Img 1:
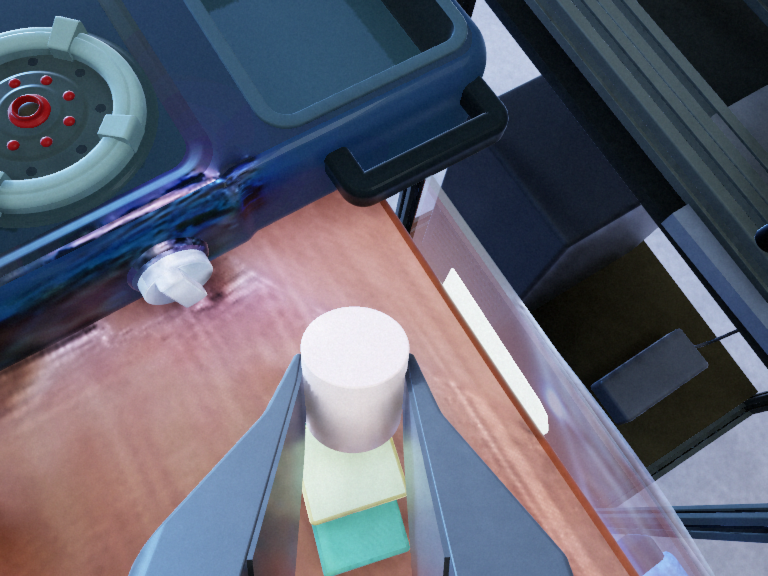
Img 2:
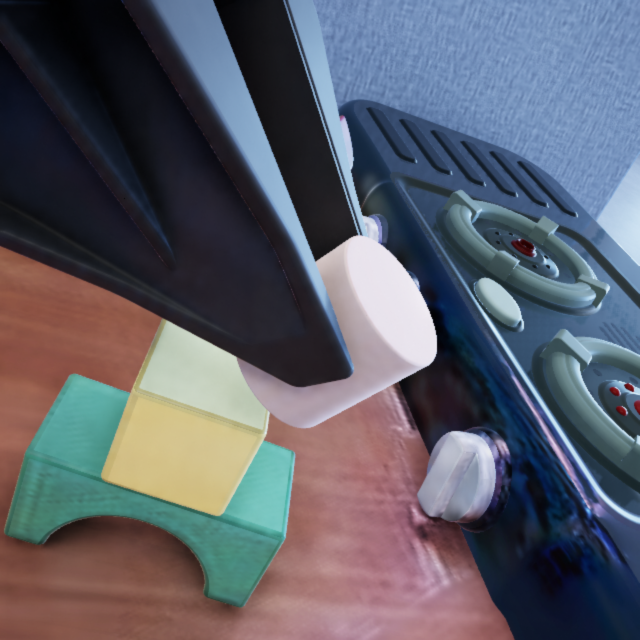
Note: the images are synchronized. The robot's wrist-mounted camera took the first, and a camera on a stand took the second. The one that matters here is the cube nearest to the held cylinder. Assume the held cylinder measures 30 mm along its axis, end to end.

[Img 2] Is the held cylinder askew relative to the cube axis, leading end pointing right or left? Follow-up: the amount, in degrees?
left, 26°
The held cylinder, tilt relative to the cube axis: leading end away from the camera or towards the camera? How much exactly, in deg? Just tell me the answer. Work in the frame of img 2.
away, 4°
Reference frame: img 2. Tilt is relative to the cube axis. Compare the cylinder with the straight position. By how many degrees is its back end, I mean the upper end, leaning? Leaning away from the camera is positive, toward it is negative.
-4°
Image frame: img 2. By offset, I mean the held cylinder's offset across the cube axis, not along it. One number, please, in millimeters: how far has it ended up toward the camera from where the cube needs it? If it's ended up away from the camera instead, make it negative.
+3.2 mm
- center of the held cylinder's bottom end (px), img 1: [353, 411]
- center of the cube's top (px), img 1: [347, 462]
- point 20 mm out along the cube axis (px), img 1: [349, 456]
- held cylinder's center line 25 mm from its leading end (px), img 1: [354, 356]
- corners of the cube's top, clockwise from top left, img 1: [285, 430], [381, 401], [411, 494], [311, 528]
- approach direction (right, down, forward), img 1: [-0.08, 0.35, 0.93]
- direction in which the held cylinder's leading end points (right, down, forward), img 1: [-0.06, 0.73, 0.68]
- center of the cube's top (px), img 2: [212, 367]
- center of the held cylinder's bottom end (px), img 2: [282, 366]
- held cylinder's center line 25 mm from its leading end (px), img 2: [374, 310]
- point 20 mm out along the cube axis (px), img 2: [243, 297]
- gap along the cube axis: 10.6 mm
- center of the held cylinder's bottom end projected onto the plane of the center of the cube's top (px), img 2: [264, 401]
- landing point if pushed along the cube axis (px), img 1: [351, 416]
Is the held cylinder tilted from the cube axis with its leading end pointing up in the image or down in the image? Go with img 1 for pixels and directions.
down
